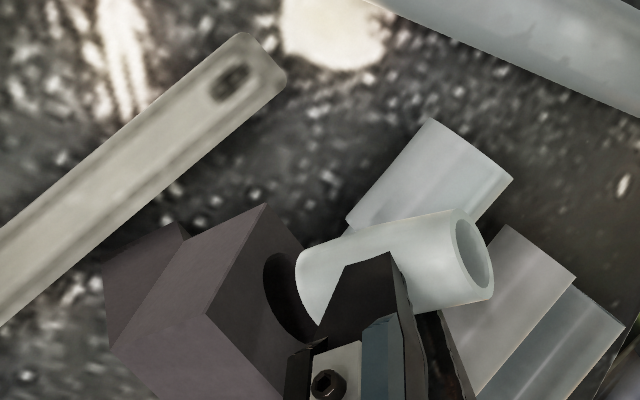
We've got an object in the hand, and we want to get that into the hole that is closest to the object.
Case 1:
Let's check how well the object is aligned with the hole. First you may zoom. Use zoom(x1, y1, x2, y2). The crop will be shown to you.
zoom(210, 80, 530, 400)
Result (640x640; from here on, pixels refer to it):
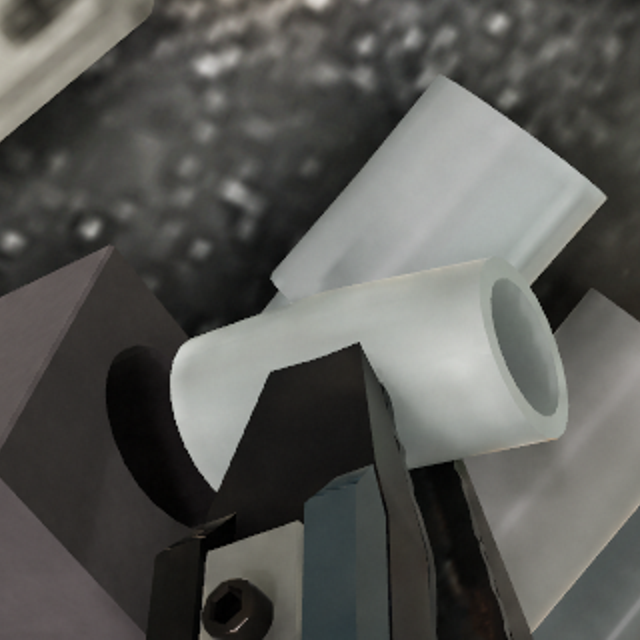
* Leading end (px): [228, 423]
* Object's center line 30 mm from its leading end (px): [464, 362]
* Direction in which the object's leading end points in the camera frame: [-0.79, 0.28, 0.55]
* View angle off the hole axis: 53°
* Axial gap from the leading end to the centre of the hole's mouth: 6.6 mm
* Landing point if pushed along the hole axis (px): [183, 439]
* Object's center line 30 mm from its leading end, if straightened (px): [459, 339]
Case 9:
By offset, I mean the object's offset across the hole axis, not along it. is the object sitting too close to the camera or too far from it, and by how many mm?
too far from the camera, 1.8 mm
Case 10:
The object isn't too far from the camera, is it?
Yes, it is.
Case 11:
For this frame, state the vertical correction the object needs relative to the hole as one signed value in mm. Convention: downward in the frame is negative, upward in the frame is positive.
+0.6 mm
